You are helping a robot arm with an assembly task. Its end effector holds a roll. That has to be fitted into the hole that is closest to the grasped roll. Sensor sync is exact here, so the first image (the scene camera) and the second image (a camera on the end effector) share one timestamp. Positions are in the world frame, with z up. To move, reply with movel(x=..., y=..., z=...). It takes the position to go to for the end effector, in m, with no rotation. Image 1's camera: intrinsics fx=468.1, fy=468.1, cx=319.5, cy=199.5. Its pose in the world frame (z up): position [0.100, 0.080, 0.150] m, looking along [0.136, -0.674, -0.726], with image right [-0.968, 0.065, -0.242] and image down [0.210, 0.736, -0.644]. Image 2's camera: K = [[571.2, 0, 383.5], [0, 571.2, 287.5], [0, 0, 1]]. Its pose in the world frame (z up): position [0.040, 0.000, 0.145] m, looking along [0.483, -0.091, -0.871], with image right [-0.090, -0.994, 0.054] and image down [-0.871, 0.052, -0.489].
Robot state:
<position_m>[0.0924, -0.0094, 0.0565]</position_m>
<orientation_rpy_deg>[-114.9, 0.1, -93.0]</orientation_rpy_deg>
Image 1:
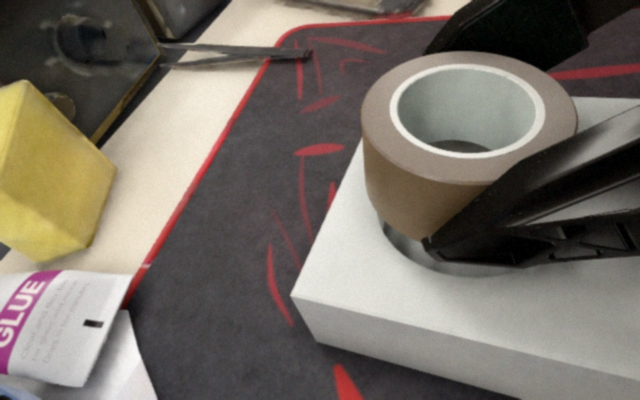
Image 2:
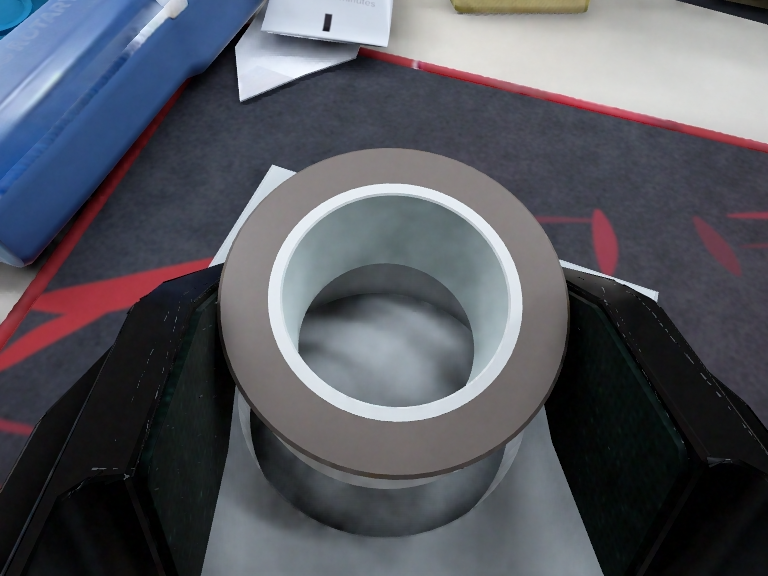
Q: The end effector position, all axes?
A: [0.0924, -0.0094, 0.0565]
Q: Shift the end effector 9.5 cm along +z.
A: movel(x=0.0924, y=-0.0094, z=0.1515)
